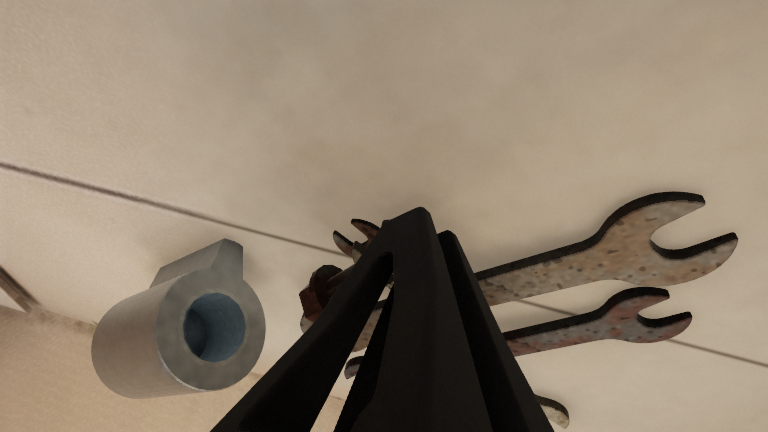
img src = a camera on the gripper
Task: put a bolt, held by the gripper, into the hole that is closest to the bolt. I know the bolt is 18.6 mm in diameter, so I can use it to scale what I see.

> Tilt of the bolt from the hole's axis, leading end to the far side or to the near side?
Near side
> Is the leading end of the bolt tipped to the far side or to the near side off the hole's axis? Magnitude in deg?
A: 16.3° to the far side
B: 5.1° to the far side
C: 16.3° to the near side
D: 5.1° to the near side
D
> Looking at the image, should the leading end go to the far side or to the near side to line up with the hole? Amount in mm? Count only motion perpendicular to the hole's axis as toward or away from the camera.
11.9 mm to the near side
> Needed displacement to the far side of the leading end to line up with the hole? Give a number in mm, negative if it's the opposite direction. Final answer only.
-11.9
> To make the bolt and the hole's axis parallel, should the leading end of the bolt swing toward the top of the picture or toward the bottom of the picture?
Up
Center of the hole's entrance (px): [216, 326]
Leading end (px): [317, 305]
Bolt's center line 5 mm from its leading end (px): [328, 298]
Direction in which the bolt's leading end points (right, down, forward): [-0.73, 0.48, 0.48]
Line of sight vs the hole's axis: 31.3°
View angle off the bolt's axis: 49.0°
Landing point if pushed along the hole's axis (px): [247, 323]
